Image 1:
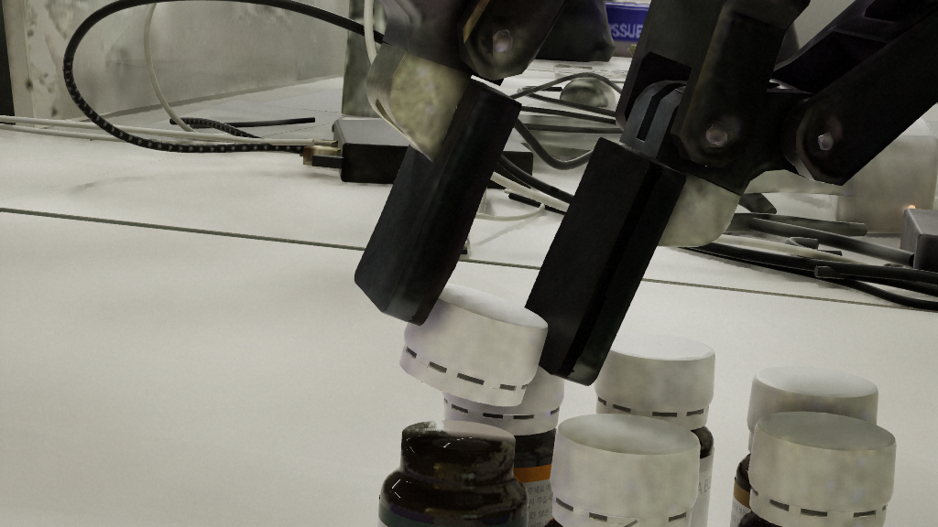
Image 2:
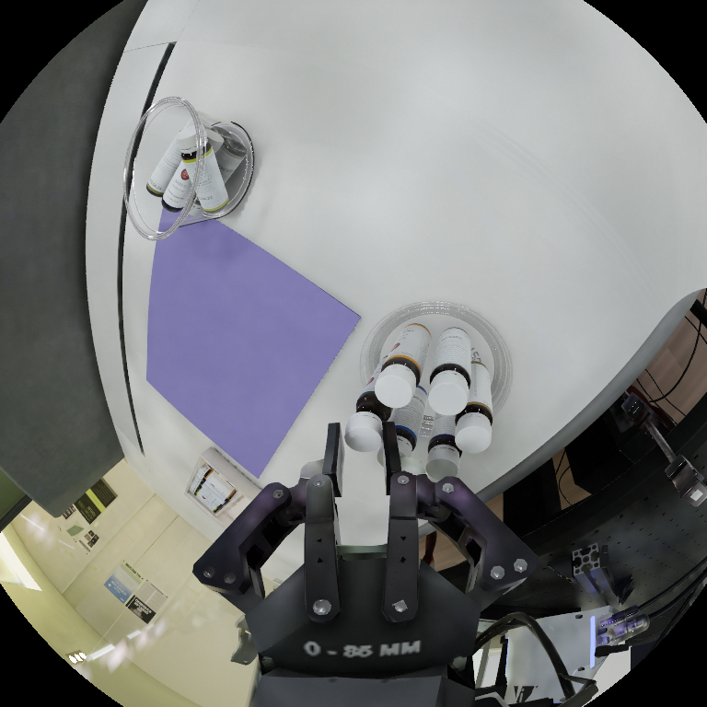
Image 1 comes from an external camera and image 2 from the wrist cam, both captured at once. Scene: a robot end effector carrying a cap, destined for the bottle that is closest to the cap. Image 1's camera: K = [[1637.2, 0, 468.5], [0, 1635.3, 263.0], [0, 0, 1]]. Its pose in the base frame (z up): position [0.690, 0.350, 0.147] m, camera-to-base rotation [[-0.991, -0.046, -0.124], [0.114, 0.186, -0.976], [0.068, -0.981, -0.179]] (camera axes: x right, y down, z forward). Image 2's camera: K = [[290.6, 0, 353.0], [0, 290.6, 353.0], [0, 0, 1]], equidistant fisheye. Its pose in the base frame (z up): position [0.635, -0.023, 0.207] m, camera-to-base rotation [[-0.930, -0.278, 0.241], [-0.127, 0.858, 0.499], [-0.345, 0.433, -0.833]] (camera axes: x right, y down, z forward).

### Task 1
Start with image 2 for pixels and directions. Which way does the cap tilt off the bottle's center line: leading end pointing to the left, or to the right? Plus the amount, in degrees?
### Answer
left, 14.0°

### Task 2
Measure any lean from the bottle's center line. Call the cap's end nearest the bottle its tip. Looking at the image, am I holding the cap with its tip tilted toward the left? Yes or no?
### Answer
Yes

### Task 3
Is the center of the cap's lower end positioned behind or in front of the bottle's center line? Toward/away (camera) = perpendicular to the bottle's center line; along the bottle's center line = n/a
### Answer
in front

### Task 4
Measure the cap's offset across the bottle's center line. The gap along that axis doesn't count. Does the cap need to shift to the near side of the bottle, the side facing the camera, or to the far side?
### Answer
far

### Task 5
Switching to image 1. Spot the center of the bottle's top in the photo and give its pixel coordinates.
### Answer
(458, 436)

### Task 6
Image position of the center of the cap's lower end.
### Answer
(460, 382)

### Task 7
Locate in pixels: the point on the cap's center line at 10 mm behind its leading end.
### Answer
(479, 324)

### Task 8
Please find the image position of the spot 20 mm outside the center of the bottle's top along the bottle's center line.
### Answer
(467, 314)

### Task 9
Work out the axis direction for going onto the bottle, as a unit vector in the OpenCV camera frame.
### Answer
[-0.07, 0.98, 0.18]

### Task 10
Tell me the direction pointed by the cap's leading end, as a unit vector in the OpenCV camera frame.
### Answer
[-0.31, 0.94, 0.15]

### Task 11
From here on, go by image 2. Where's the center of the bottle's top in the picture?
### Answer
(368, 418)

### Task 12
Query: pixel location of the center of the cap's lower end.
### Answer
(365, 424)

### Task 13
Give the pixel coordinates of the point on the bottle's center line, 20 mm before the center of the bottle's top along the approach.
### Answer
(358, 439)

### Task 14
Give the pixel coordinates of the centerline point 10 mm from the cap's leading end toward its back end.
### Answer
(363, 436)

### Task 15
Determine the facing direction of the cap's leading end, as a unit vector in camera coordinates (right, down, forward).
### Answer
[0.11, -0.49, 0.86]

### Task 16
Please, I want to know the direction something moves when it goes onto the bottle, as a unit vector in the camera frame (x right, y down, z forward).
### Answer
[0.35, -0.43, 0.83]

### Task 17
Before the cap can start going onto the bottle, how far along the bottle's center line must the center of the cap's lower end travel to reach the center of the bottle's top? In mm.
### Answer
8.3 mm

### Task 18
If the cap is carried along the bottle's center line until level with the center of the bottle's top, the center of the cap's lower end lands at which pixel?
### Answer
(369, 416)

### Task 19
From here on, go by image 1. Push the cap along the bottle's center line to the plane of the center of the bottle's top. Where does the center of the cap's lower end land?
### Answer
(456, 431)

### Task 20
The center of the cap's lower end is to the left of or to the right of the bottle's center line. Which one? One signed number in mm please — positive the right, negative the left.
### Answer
-0.4

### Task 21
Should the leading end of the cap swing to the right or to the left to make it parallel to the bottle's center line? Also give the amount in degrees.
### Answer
right, 14.1°

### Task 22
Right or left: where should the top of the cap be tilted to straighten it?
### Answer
left
